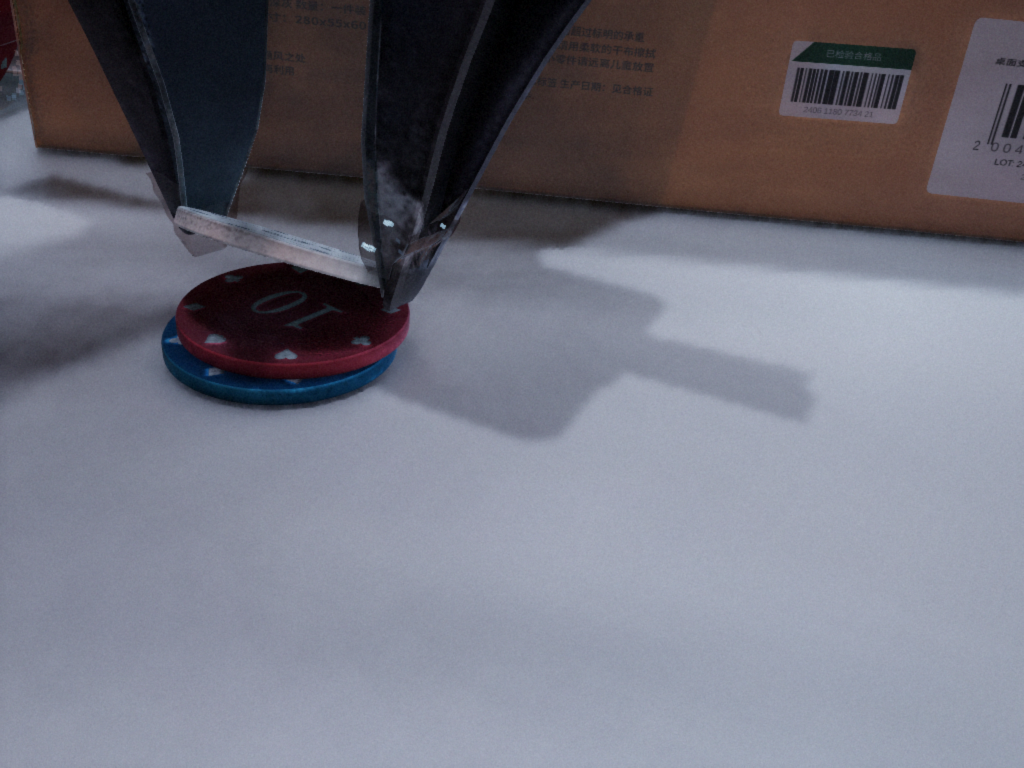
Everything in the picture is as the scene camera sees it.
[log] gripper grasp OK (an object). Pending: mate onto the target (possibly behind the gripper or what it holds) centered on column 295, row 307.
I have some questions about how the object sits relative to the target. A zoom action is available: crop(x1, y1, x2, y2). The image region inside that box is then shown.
crop(40, 0, 520, 480)
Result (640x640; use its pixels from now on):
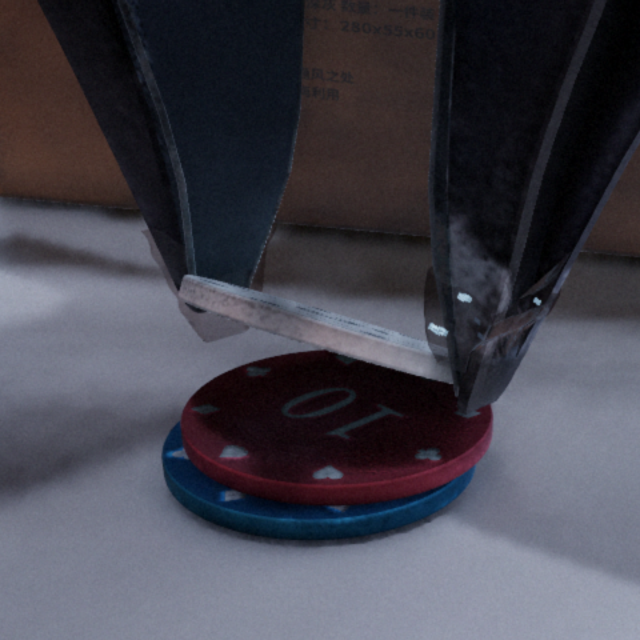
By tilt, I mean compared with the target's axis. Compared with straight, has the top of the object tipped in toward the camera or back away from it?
It has tipped 20 degrees back away from the camera.
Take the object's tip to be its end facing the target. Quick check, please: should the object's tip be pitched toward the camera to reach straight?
No
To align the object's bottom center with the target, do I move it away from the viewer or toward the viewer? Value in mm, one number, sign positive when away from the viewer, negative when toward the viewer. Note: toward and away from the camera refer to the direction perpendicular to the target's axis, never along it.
-0.4
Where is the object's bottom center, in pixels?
x=338, y=344
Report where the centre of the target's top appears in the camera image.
x=340, y=409
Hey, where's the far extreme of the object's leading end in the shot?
x=322, y=331
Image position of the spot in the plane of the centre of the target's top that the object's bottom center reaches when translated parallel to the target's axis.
x=341, y=408
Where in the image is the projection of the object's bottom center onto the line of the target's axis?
x=337, y=345
